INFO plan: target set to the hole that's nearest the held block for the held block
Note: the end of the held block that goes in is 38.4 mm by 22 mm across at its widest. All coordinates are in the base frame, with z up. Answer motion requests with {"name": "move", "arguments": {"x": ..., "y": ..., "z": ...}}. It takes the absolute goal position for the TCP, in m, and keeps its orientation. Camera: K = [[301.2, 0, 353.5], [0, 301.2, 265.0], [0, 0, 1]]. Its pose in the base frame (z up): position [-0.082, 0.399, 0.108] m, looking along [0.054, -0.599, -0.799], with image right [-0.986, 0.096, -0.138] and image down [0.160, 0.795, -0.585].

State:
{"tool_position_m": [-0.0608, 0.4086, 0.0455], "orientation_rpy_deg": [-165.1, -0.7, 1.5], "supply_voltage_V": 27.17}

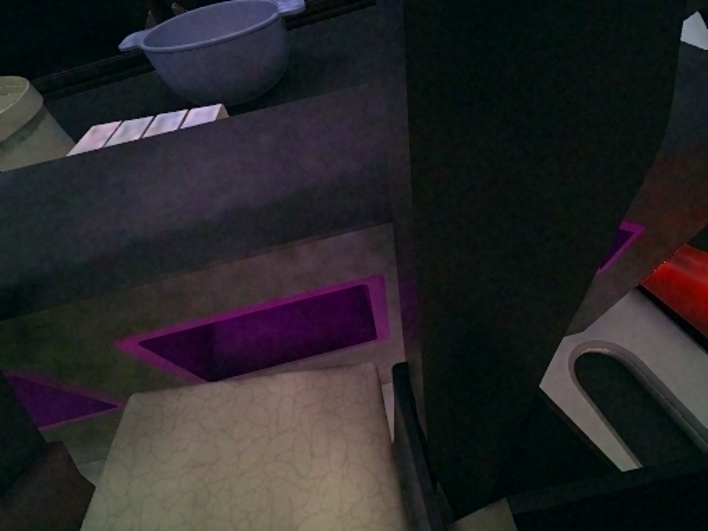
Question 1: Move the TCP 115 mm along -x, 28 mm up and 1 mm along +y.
{"name": "move", "arguments": {"x": -0.1758, "y": 0.4096, "z": 0.0735}}

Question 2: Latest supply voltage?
27.17 V
